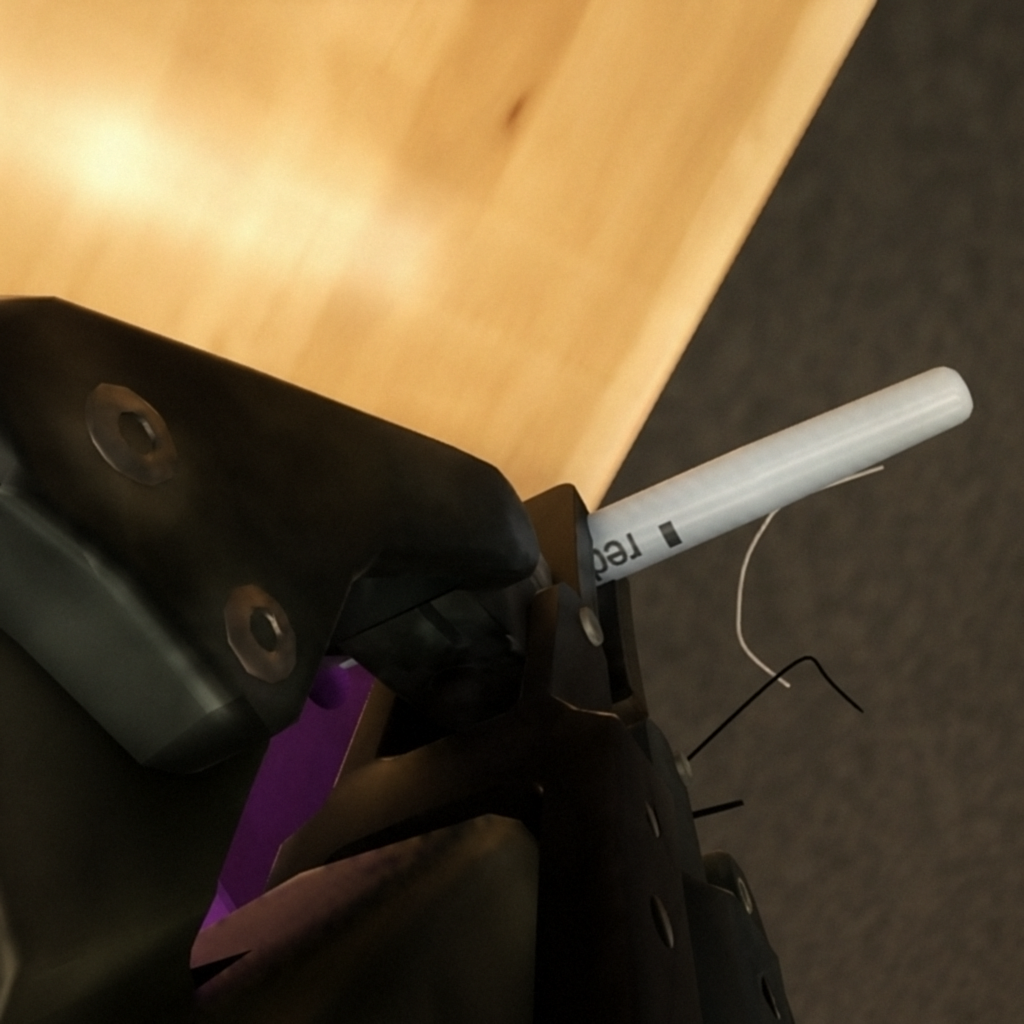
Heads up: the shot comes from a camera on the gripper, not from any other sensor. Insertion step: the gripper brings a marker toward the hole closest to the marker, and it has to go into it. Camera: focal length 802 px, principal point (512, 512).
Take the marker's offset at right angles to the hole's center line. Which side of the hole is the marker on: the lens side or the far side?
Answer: the far side

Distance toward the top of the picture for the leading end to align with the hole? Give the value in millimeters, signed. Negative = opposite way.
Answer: -0.1

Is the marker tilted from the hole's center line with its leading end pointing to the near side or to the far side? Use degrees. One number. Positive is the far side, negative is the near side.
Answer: -3

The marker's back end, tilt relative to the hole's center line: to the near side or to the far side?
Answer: far side

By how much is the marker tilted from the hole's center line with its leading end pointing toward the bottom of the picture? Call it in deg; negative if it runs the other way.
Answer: -1

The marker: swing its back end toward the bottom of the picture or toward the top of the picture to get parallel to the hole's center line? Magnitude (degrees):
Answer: 1° up

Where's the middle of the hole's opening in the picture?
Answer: (323, 671)

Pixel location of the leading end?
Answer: (339, 663)

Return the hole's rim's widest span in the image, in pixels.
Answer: 78

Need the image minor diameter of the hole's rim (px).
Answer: 49

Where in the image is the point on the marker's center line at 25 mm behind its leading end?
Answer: (455, 612)

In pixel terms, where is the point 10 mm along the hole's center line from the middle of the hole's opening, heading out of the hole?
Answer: (366, 652)

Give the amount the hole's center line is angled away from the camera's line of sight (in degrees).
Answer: 53

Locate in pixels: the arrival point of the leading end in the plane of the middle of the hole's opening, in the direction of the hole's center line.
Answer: (331, 667)
